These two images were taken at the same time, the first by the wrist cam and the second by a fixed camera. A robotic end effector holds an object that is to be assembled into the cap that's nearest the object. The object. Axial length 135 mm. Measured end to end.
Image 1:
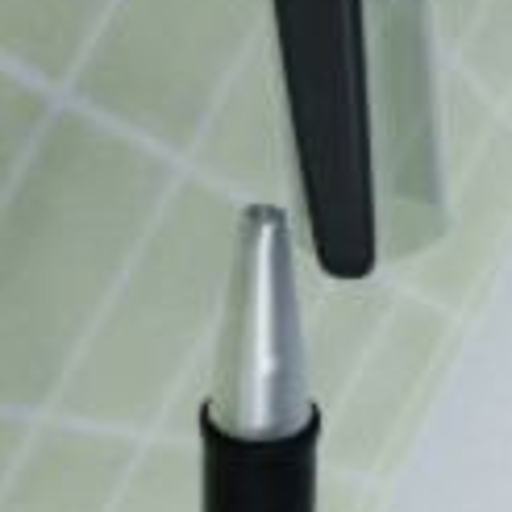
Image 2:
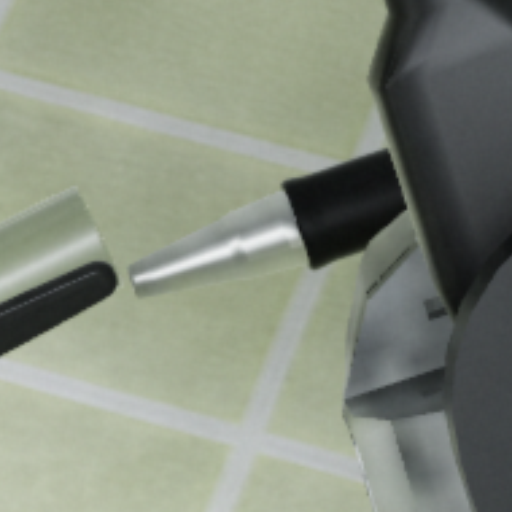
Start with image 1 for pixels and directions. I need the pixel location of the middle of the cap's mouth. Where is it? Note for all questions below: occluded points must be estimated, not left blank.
[370, 226]

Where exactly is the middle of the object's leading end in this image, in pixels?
[263, 211]

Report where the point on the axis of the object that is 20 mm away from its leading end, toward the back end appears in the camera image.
[258, 469]

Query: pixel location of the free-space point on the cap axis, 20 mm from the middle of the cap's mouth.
[398, 498]

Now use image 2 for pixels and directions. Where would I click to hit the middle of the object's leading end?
[131, 282]

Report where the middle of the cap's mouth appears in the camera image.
[99, 235]

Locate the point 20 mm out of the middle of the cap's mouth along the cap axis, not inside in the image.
[306, 134]

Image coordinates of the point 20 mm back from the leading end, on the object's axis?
[345, 210]

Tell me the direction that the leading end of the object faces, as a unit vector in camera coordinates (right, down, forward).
[-0.95, 0.32, 0.05]

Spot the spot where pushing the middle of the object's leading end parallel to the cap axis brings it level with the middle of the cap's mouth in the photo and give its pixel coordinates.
[126, 285]

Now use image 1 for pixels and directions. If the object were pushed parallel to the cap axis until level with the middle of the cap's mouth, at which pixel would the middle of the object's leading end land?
[262, 204]

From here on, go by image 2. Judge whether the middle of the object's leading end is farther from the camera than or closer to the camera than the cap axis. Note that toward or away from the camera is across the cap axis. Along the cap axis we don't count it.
farther

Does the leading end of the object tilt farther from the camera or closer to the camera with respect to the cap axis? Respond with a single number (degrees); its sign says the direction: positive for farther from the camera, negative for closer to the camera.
-2.8

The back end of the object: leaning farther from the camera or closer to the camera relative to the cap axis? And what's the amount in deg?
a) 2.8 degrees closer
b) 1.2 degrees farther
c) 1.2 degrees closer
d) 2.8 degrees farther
d

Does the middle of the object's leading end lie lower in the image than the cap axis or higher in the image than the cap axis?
lower

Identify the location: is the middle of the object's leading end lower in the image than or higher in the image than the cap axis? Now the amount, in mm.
lower, 5 mm

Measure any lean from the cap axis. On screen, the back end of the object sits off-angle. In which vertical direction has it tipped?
Down

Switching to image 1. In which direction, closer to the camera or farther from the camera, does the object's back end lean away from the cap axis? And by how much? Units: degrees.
farther, 0.8 degrees
